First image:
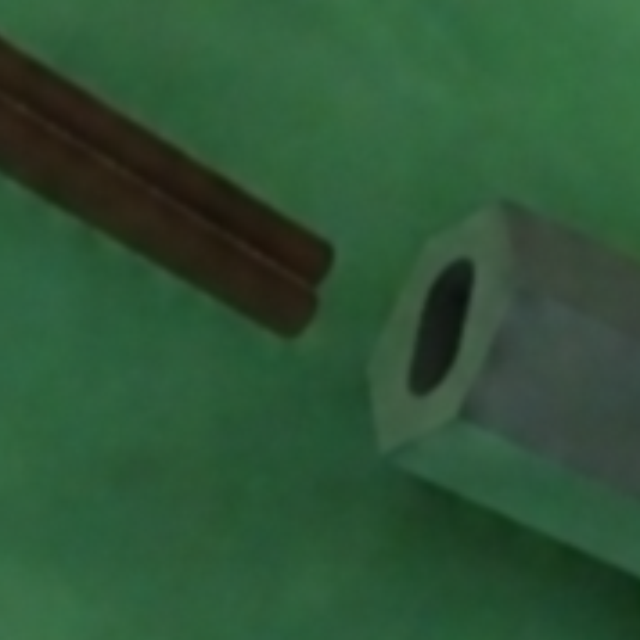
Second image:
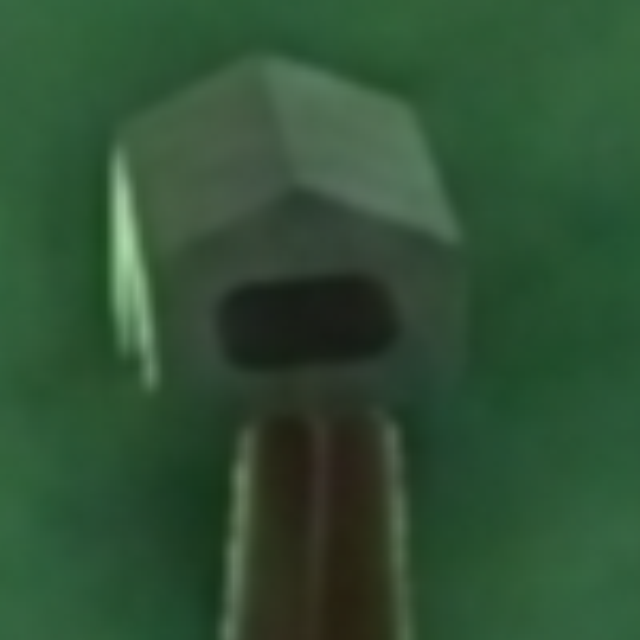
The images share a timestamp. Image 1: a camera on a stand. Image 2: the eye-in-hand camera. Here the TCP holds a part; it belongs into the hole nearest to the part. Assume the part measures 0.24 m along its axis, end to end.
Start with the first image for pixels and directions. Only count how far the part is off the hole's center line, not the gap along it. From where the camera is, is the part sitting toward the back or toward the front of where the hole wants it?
back

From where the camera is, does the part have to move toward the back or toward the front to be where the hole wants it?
front

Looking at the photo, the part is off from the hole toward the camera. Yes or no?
No

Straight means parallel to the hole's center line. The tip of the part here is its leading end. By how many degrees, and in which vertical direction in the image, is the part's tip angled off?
5.9° down

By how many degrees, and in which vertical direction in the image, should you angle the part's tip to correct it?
5.9° up

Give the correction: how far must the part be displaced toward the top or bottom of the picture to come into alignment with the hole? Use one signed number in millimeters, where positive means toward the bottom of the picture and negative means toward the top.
-2 mm

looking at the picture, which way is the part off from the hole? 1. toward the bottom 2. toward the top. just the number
1

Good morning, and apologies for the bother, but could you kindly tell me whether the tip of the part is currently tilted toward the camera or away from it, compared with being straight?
Toward

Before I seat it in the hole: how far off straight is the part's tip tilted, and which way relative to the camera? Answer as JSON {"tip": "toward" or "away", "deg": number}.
{"tip": "toward", "deg": 2.6}

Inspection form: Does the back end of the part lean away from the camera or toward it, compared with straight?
The back end leans 2.6° away from the camera.
